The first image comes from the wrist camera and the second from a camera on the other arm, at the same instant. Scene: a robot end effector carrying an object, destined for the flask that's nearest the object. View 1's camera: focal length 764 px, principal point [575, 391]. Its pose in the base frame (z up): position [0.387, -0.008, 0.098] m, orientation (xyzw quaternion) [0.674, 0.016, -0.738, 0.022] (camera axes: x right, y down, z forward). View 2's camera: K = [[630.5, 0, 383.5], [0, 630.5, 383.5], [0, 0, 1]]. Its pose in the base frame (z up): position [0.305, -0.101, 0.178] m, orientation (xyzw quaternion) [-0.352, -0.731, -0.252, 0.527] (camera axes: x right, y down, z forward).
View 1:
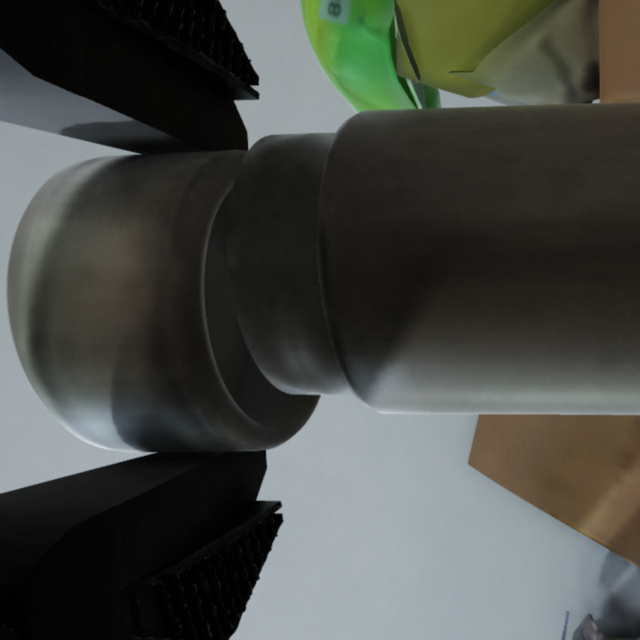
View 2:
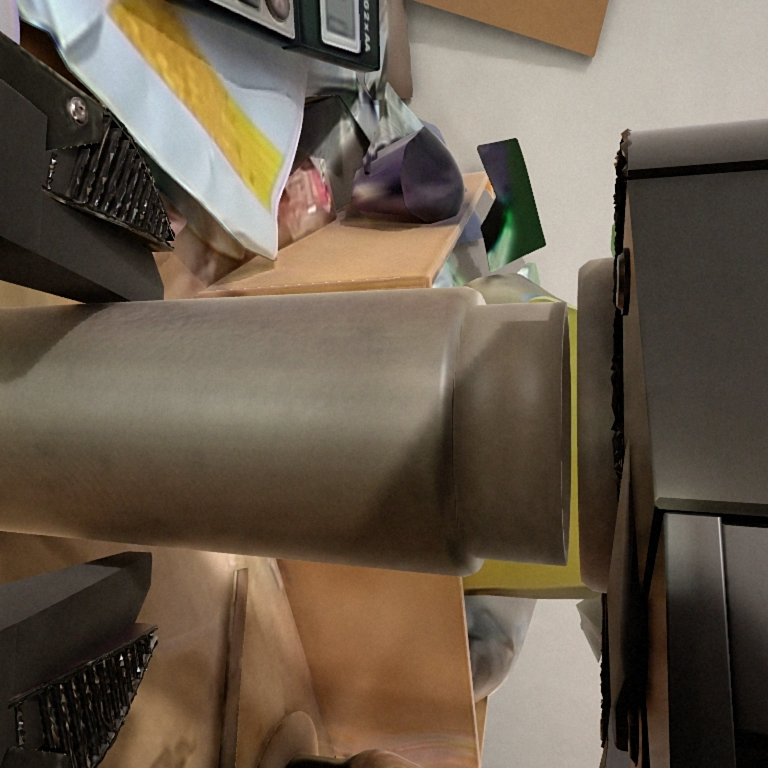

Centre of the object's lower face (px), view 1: [276, 303]
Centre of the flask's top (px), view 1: [292, 268]
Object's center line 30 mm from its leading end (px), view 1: [142, 305]
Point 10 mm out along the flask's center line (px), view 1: [247, 268]
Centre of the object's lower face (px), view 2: [580, 422]
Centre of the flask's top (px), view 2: [567, 434]
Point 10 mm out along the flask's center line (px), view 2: [619, 435]
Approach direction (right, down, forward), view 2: [-0.95, 0.00, 0.32]
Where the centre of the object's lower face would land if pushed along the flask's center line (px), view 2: [565, 422]
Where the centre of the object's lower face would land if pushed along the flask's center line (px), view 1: [289, 302]
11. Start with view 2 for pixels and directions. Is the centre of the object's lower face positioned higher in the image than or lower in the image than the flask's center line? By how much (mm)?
Higher, 2 mm
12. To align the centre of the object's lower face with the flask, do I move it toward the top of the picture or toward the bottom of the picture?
Down
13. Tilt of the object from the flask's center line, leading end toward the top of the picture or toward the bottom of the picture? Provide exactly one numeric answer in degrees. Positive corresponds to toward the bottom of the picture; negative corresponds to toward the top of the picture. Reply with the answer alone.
+0.3
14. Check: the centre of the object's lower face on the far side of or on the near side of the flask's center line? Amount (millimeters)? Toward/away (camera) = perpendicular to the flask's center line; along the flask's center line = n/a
Near side, 7 mm
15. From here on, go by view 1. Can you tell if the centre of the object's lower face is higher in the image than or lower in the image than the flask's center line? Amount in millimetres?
Lower, 7 mm
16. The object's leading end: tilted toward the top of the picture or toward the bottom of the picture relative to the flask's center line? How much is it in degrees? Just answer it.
Up, 0.2°
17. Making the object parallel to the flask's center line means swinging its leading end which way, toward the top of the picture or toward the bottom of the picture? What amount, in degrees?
Down, 0.2°
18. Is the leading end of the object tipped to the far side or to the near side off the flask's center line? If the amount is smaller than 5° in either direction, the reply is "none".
none
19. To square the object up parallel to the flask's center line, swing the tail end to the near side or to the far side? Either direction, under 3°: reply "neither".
neither
